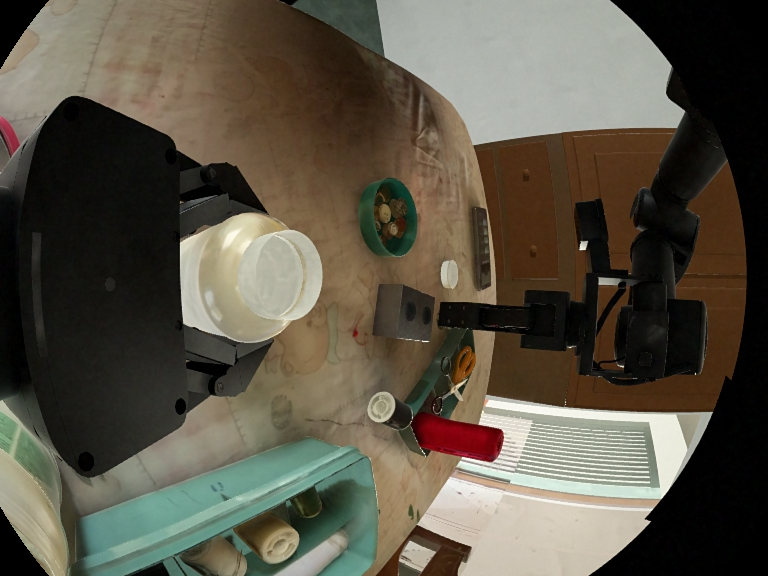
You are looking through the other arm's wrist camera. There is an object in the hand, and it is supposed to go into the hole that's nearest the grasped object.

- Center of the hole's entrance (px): [426, 315]
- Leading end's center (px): [439, 321]
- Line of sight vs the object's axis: 69°
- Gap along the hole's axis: 17.2 mm
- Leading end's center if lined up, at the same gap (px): [440, 316]
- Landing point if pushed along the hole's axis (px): [426, 320]
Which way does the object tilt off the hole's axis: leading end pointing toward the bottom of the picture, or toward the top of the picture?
Down
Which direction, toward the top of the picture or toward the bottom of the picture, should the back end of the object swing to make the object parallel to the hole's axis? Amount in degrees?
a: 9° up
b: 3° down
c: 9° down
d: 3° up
c
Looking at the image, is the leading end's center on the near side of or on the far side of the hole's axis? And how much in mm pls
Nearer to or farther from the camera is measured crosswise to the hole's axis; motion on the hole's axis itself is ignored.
Can't tell exactly from this view: somewhere between 4.0 mm to the near side and 7.0 mm to the far side. I'd look again from closer, or from another side.
